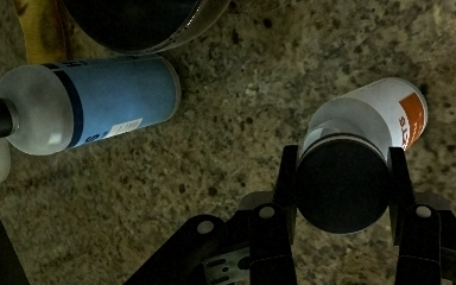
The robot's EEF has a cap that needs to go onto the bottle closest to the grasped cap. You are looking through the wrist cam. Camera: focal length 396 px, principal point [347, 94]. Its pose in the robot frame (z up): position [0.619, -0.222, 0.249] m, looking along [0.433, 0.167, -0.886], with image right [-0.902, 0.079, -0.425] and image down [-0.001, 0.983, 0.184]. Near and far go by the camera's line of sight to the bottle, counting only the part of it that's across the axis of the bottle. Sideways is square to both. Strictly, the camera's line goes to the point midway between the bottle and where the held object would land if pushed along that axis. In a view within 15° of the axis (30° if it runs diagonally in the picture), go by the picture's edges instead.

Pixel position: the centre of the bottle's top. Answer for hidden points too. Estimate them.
[328, 156]
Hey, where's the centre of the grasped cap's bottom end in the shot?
[342, 176]
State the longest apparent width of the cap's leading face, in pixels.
92 px
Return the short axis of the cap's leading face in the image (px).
86 px
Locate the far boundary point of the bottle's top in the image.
[307, 172]
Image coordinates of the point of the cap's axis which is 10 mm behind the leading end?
[342, 185]
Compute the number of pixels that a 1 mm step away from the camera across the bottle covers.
1.7
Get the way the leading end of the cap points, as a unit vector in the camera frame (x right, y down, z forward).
[-0.02, -0.19, 0.98]
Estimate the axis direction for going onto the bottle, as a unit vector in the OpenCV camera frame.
[0.43, -0.18, 0.89]
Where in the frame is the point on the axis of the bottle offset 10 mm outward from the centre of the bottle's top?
[318, 163]
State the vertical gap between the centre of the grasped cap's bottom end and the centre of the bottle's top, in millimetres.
20.3 mm
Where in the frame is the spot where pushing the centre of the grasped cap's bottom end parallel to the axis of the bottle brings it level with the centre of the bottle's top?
[361, 160]
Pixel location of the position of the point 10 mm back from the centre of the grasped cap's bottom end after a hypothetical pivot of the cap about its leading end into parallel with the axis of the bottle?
[331, 185]
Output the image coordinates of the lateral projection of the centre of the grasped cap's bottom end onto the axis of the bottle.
[306, 170]
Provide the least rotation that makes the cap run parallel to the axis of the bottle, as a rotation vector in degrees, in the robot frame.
[1, 27, 0]
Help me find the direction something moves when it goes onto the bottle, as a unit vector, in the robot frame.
[0.00, 0.00, -1.00]
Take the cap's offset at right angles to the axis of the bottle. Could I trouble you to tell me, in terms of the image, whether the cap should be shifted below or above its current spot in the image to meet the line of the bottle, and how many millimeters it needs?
Above, 11.3 mm
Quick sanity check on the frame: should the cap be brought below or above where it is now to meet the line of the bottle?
Above
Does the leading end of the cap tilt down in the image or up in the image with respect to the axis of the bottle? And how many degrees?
up, 16°
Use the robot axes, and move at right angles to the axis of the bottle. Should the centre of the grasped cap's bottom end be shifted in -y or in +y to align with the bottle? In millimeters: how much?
-y, 0.9 mm
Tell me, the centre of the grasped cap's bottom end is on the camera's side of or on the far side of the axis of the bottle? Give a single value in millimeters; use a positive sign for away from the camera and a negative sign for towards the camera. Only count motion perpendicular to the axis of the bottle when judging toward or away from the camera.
-13.9
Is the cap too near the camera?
Yes
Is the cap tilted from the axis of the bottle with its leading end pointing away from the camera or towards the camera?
away
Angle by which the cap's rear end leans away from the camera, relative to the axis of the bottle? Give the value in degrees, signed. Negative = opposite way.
-21
